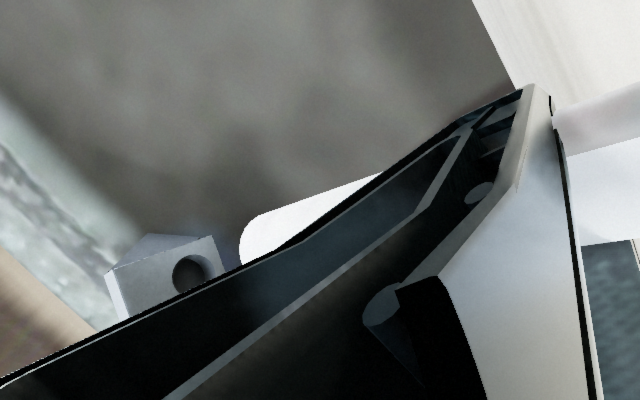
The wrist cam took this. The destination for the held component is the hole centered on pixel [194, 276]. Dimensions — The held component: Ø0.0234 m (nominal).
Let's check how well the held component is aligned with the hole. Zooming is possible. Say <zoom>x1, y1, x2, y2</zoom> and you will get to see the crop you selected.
<zoom>50, 90, 360, 400</zoom>
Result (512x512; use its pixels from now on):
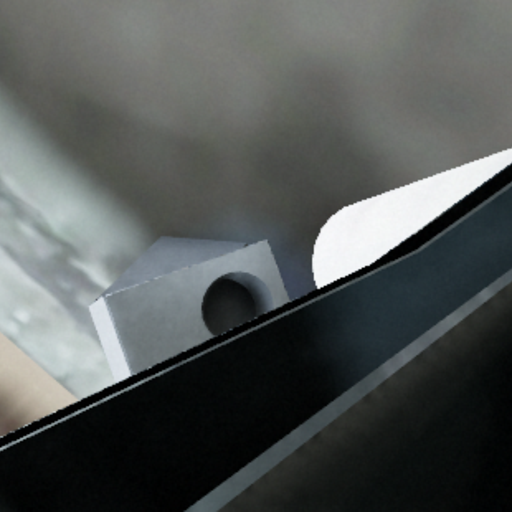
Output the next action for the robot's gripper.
Swing the held component's back end 3 degrees to the right and 3 degrees toward the top of the picture, pivoting on its leading end. Move the held component 16.8 mm to the right and 5.6 mm toward the top of the picture. Then push it straight in.
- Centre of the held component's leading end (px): [371, 264]
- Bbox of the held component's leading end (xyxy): [311, 202, 427, 328]
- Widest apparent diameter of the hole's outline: 74 px
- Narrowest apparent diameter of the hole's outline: 71 px
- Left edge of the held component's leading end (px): [311, 259]
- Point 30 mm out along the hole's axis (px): [264, 299]
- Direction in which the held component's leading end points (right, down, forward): [-0.48, 0.19, 0.86]
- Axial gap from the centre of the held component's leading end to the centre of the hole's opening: 147.6 mm
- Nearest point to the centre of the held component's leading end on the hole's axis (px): [448, 243]
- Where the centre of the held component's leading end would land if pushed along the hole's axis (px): [189, 321]
